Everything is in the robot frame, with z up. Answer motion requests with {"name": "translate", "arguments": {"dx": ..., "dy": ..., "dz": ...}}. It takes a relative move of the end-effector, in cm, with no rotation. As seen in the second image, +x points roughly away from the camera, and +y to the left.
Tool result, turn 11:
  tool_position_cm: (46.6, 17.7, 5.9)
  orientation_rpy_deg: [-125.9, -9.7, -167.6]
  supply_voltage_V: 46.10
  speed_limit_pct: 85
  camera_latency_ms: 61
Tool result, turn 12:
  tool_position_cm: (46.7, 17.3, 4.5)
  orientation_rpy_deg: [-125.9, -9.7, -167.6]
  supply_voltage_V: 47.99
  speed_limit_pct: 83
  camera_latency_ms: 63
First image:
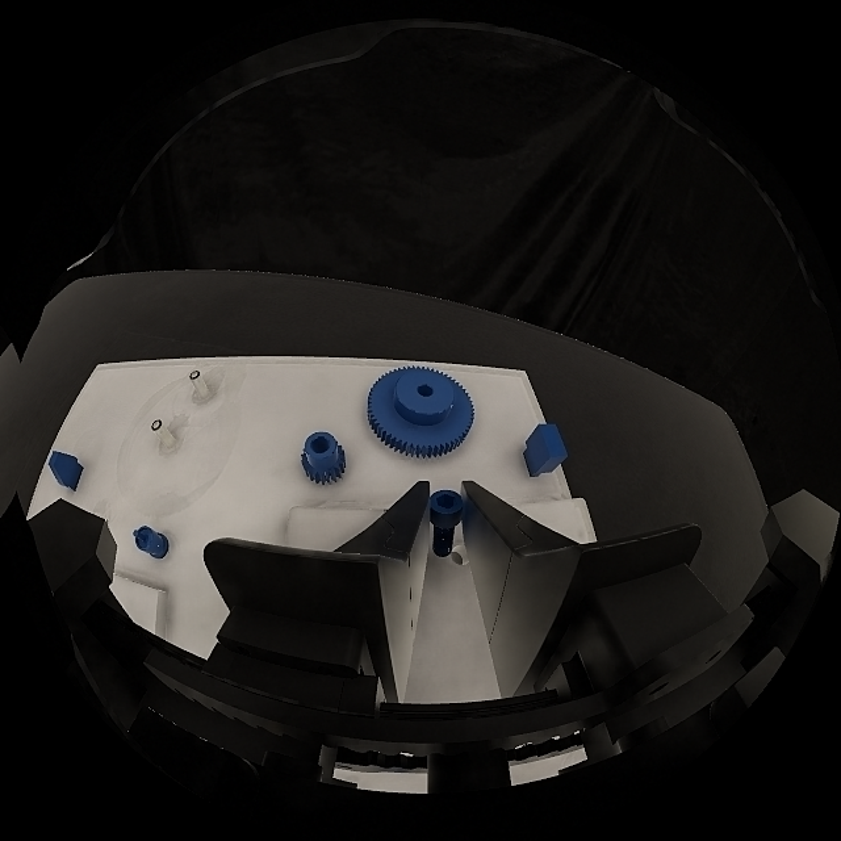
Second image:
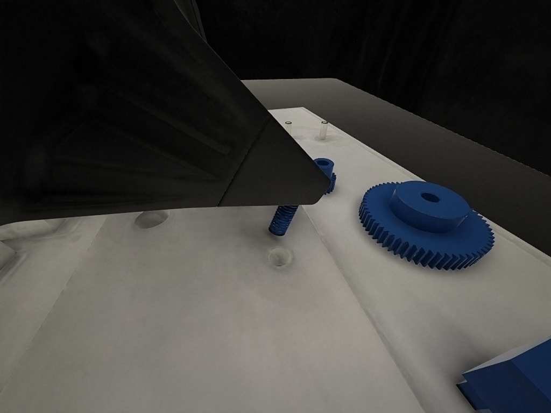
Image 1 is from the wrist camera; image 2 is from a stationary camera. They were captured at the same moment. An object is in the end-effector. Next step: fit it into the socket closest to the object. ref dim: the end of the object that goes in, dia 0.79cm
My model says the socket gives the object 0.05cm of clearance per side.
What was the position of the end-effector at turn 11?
(46.6, 17.7, 5.9)
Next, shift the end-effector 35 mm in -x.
{"name": "translate", "arguments": {"dx": -3.5, "dy": 0.0, "dz": 0.0}}
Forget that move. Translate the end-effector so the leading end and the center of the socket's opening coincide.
{"name": "translate", "arguments": {"dx": -1.0, "dy": -0.1, "dz": -0.6}}
